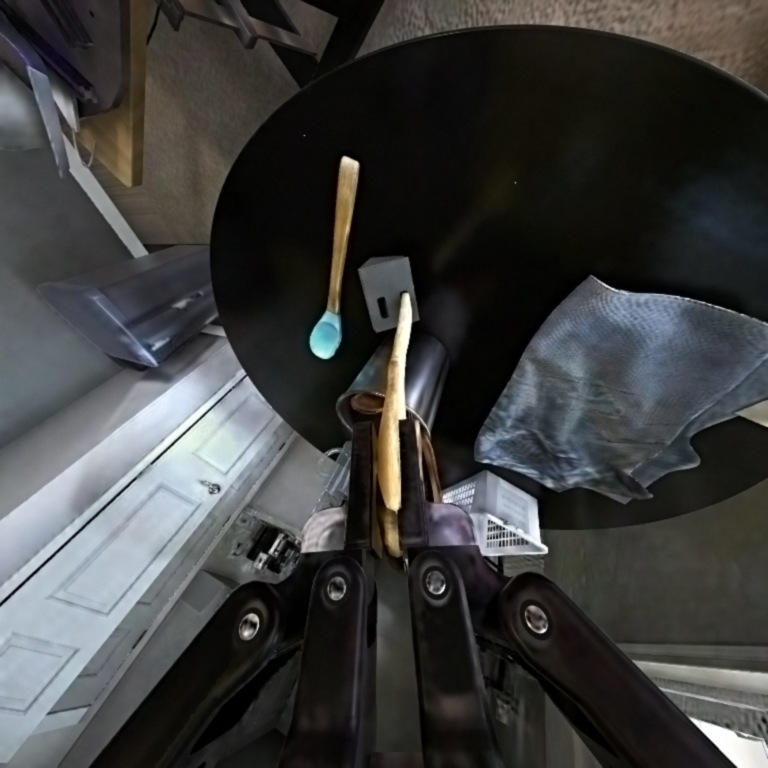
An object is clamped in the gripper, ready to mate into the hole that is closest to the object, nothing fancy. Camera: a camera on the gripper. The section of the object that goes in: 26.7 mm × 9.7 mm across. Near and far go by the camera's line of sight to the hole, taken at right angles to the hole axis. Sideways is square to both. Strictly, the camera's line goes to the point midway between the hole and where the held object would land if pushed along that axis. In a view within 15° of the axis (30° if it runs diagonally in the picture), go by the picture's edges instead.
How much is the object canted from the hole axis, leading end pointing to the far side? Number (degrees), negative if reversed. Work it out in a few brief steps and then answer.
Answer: Leading end at [406, 302]
50 mm back along its center line: [405, 313]
If it were straight, that would be at [418, 308]
The difference has a component of 8.0 px to the near side
At about 0.85 px/mm, that's 8.0 / 0.85 = 9.4 mm
Its tail end leans asin(9.4 / 50) = 11° that way, so its leading end points to the far side
Answer: 11
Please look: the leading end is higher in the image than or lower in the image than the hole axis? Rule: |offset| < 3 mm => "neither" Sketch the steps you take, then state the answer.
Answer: Leading end at [406, 302], hole at [405, 301]
Gap along the axis ≈ 8.5 mm
Pushed straight in, it lands at [405, 302]
Its miss has a component of 0.4 px toward the bottom of the picture
Scale that way ≈ 0.8 px/mm
Offset = 0.4 / 0.8 = 0.5 mm
Answer: neither
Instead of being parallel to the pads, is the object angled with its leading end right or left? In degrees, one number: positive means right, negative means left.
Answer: 5
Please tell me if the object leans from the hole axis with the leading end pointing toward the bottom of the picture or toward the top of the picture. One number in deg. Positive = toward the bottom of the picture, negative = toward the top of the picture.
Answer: -12
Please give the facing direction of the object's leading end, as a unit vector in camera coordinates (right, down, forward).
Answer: [0.10, -0.51, 0.85]
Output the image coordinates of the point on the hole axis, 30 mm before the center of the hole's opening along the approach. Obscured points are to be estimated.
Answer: [411, 304]
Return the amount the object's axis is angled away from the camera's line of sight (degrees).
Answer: 13°
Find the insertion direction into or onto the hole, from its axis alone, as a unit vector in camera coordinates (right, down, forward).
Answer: [-0.17, -0.42, 0.89]
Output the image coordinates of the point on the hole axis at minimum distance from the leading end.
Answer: [407, 302]
